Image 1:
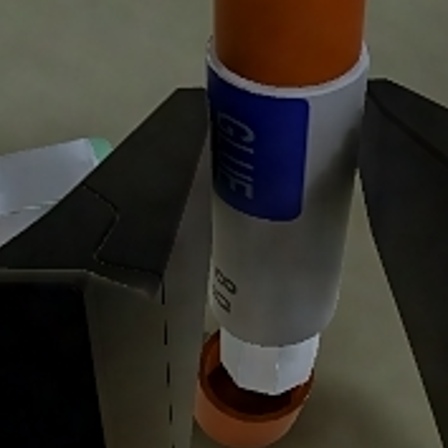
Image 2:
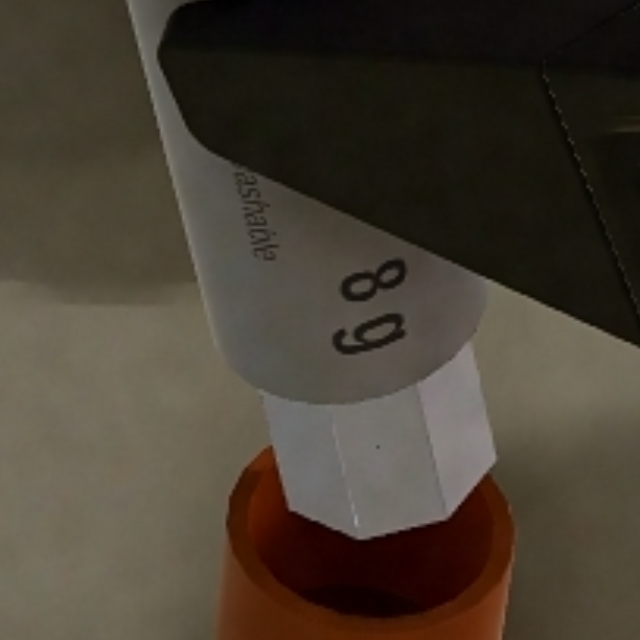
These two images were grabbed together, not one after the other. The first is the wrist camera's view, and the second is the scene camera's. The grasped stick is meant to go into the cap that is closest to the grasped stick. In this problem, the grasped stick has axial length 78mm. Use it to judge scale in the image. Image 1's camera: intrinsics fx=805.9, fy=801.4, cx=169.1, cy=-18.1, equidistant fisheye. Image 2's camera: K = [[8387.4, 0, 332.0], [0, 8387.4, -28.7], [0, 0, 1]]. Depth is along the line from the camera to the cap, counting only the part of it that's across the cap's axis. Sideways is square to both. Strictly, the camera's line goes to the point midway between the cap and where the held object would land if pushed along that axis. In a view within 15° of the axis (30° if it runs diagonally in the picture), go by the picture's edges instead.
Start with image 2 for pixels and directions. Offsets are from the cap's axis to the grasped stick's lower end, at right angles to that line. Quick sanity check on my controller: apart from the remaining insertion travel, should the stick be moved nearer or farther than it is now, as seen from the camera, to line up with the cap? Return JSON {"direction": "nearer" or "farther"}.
{"direction": "nearer"}
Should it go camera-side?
Yes.
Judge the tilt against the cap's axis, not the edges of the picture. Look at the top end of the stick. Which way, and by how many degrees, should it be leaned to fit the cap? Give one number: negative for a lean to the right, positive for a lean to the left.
-14°
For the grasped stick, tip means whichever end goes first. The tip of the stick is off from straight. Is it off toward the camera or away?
away
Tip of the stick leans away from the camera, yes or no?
Yes
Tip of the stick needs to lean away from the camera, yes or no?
No
